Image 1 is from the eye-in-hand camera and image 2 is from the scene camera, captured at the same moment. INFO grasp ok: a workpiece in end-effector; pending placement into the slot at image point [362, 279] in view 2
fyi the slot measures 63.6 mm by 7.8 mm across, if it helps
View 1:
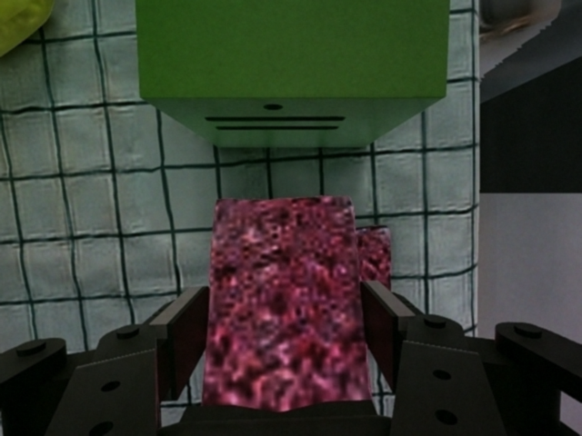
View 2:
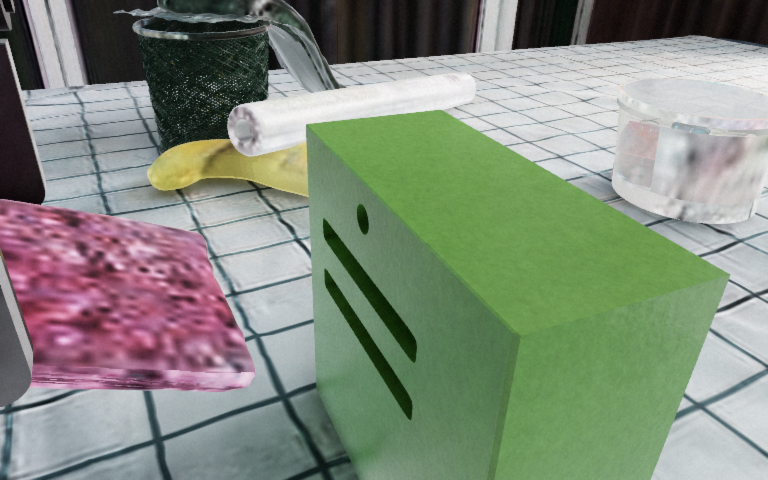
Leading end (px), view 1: (283, 197)
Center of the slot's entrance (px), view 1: (275, 119)
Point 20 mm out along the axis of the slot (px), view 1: (275, 163)
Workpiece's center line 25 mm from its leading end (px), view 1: (283, 253)
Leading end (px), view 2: (225, 297)
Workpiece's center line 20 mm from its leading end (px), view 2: (133, 287)
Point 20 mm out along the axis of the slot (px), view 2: (288, 296)
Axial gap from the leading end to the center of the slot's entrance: 36 mm
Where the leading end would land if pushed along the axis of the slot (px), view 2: (367, 267)
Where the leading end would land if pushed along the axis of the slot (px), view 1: (282, 115)
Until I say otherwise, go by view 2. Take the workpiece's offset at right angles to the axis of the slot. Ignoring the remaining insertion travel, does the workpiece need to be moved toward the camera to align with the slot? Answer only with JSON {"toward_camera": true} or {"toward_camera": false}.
{"toward_camera": false}
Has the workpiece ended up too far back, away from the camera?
No
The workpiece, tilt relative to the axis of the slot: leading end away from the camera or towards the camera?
Away
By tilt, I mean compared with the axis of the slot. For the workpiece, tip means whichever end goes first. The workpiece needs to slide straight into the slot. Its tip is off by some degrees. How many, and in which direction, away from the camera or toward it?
14 degrees, away from the camera.
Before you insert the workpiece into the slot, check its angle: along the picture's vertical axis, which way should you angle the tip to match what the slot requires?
Up
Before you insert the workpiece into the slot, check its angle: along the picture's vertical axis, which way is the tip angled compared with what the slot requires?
Down
